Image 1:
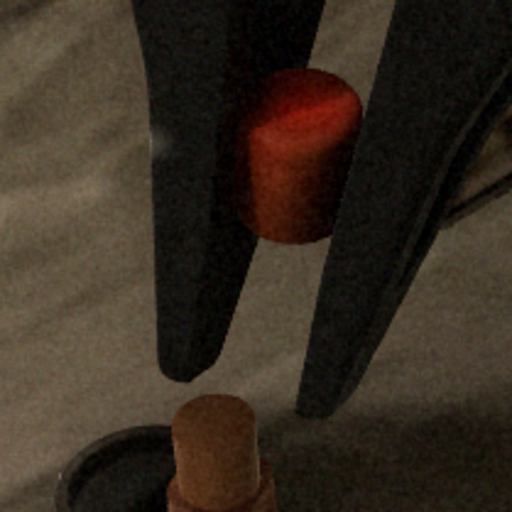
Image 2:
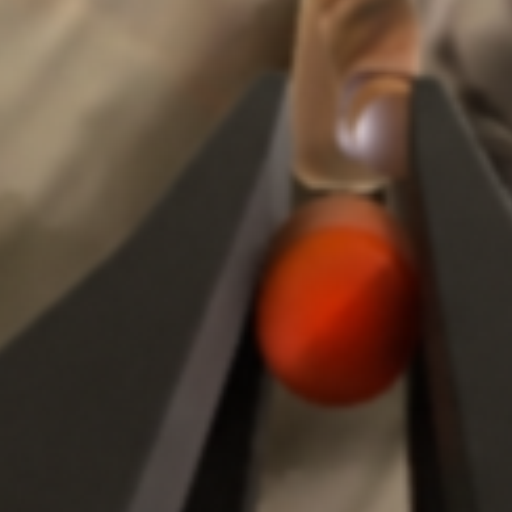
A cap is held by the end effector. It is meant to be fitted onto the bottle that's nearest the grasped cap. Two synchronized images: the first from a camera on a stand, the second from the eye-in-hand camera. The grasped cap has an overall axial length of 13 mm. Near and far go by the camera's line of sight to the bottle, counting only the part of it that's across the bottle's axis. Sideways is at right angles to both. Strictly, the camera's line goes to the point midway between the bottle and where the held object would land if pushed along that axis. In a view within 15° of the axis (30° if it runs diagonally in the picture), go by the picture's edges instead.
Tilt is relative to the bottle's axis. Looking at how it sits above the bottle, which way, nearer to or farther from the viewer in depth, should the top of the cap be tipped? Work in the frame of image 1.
Away from the viewer
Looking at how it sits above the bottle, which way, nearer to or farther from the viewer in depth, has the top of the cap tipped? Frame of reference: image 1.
Toward the viewer
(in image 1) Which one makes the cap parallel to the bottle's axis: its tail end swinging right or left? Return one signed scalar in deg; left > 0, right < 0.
5
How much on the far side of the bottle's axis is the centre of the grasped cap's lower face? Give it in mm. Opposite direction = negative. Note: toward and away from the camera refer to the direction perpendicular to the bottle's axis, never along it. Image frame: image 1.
0.8
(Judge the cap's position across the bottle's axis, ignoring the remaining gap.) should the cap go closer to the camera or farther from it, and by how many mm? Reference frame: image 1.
closer to the camera, 0.8 mm
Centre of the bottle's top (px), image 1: (213, 422)
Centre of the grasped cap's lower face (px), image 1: (294, 204)
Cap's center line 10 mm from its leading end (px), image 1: (299, 131)
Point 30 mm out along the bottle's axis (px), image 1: (191, 208)
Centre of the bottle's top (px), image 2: (397, 135)
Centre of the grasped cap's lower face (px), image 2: (341, 271)
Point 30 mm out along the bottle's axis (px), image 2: (457, 217)
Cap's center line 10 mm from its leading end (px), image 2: (339, 306)
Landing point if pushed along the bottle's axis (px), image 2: (311, 179)
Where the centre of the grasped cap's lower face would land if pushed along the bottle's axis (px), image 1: (306, 407)
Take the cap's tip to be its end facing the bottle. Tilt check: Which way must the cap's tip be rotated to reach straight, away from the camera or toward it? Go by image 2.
The tip must be rotated 8° toward the camera.
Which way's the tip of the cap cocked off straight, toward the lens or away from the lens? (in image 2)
Away
